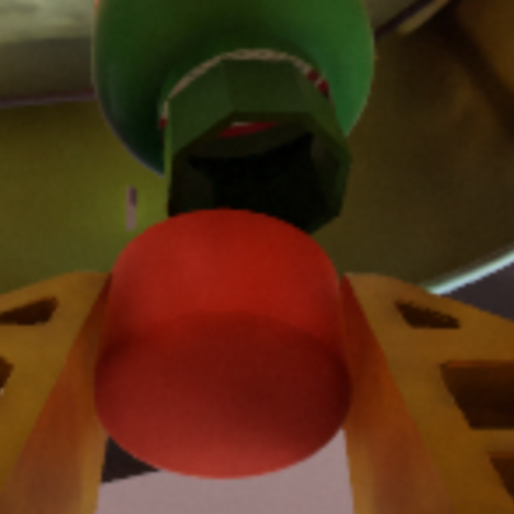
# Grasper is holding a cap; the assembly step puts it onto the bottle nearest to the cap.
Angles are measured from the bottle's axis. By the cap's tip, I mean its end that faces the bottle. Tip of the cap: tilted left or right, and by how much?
Right by 7°
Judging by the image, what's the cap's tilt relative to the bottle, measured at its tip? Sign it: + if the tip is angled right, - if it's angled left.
7°
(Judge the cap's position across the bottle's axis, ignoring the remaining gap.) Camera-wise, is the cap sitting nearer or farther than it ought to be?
farther
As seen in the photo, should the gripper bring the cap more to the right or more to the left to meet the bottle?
It should bring it more to the right.
